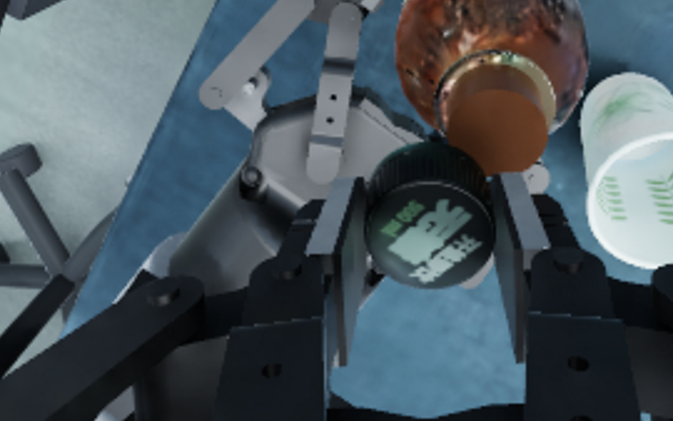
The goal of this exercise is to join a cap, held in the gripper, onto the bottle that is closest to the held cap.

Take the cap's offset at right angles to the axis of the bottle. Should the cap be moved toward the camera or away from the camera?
toward the camera

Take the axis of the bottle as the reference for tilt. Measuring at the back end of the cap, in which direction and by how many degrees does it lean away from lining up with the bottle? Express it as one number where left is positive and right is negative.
-5°

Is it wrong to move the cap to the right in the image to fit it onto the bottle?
No

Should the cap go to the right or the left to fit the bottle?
It should go to the right.
